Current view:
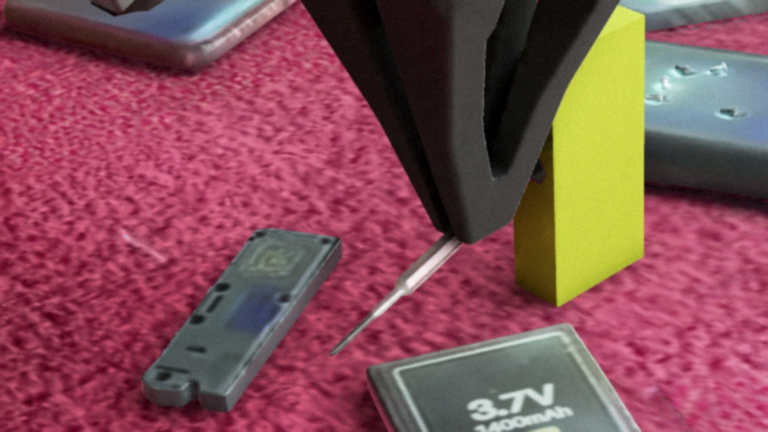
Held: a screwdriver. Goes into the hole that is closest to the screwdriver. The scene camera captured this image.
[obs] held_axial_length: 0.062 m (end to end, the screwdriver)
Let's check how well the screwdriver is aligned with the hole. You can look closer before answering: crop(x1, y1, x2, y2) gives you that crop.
crop(420, 100, 580, 260)
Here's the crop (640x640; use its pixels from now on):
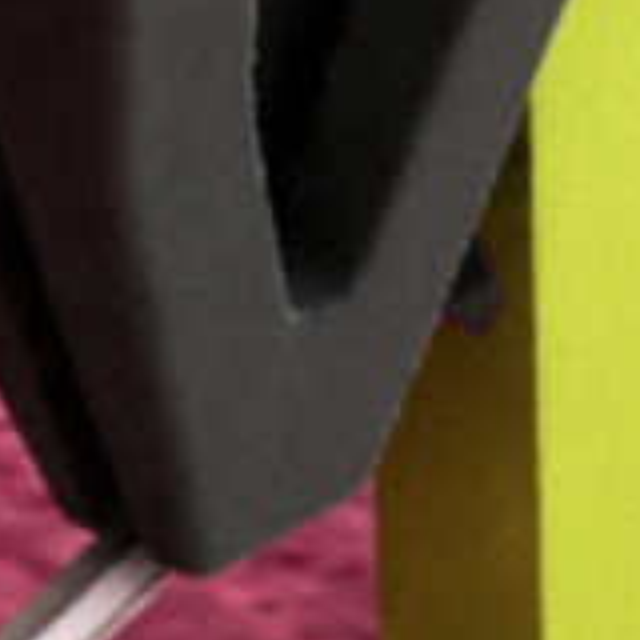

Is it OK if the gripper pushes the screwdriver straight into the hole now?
No. Swing the screwdriver's rear end 13.2° up in the image and 5.4° toward the camera, pivoting on its leading end. Then guide it straight in.
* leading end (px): [414, 295]
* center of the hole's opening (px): [459, 277]
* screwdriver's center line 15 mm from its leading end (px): [238, 462]
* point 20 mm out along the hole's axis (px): [193, 419]
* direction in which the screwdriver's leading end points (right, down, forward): [0.66, -0.60, 0.45]
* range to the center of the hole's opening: 43.4 cm
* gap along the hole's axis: 3.3 mm
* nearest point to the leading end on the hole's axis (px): [416, 300]
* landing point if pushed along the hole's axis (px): [457, 273]
